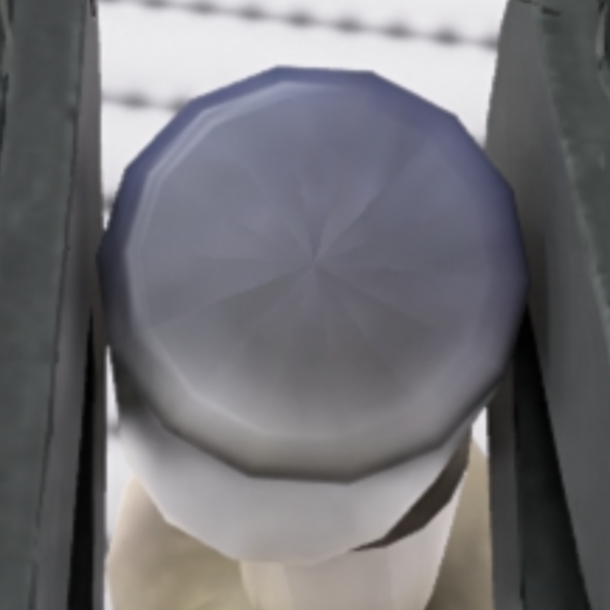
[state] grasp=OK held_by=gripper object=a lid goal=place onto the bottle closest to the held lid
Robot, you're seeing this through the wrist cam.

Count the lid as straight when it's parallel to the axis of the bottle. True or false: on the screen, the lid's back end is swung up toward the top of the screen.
False
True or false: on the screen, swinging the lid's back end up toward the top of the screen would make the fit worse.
False
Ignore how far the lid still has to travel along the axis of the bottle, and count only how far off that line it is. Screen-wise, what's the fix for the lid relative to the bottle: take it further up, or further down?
Take it further down on the screen.
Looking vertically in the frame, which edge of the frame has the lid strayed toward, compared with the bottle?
The top edge
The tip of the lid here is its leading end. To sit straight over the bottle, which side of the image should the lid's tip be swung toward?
Right
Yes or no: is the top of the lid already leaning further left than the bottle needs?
no
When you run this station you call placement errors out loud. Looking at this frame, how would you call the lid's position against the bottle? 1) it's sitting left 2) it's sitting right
1
